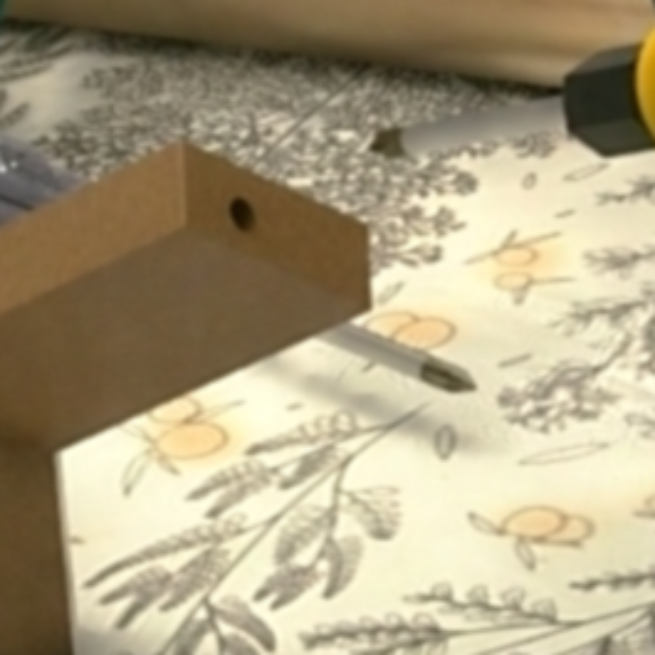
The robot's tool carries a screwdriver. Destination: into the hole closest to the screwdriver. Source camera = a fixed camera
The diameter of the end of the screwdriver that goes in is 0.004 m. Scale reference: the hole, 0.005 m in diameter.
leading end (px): [371, 147]
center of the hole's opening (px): [243, 215]
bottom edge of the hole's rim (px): [251, 232]
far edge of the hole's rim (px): [253, 210]
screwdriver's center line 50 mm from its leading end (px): [620, 102]
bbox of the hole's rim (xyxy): [229, 197, 256, 233]
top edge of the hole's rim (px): [234, 197]
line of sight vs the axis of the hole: 53 degrees
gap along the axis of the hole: 21.6 mm
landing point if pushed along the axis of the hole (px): [250, 204]
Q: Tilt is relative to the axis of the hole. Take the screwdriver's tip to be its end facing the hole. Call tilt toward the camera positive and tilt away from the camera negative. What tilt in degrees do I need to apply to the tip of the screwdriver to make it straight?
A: +17°
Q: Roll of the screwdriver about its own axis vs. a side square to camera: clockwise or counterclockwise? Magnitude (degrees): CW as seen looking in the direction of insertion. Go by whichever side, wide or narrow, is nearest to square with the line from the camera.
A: Hard to tell from this view: somewhere between 30 degrees clockwise and 1 degree counterclockwise. A closer look or another angle would help.
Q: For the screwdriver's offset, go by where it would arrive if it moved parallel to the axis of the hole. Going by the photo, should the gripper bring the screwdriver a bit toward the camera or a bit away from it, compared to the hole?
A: A bit toward the camera, 2.5 mm.
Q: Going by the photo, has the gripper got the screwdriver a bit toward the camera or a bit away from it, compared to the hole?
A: A bit away from the camera, 2.5 mm.
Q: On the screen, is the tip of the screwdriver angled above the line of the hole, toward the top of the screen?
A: Yes
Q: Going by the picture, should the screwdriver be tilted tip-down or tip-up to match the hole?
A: tip-down
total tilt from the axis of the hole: 19 degrees
